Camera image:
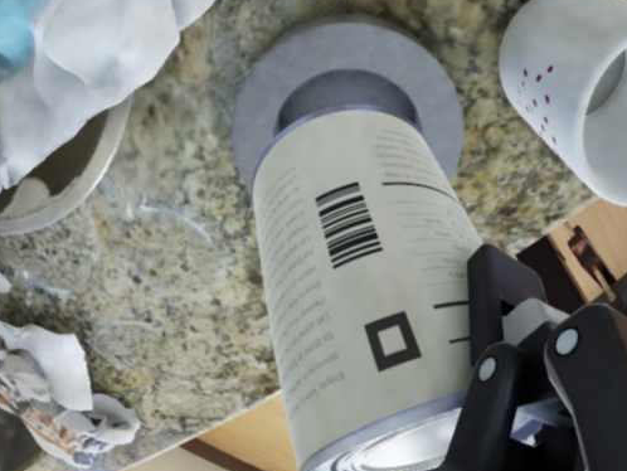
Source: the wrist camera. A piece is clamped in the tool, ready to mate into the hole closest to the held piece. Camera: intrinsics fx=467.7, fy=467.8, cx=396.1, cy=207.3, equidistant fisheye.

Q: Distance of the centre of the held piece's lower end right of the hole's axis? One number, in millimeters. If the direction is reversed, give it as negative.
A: -2.5
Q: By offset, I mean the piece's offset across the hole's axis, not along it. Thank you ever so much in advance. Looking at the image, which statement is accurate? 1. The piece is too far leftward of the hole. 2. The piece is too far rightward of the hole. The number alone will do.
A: 1
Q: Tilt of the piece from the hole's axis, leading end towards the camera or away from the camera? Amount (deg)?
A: 12° towards
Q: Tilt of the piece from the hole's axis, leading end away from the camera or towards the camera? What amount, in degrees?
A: 12° towards
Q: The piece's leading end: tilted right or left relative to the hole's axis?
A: Left
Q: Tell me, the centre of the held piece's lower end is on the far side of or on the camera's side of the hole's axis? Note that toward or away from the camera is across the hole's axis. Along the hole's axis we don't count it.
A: Camera's side
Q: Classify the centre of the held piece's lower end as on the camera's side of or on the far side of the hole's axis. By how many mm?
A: 8.9 mm to the camera's side
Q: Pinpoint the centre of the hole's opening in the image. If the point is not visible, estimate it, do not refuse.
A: [347, 141]
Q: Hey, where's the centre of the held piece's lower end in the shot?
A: [344, 184]
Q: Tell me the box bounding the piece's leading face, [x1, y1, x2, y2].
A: [251, 104, 431, 247]
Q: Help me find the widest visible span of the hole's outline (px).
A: 149
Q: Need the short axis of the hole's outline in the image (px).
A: 136
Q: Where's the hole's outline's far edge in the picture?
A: [350, 205]
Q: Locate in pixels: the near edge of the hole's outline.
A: [346, 68]
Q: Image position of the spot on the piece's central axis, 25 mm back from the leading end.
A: [358, 227]
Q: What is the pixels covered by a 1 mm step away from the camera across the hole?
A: 1.7
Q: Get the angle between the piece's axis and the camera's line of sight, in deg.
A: 42
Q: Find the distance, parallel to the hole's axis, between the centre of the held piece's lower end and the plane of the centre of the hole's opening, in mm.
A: 62.3 mm
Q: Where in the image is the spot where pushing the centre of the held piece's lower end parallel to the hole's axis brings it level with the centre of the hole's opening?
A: [342, 125]
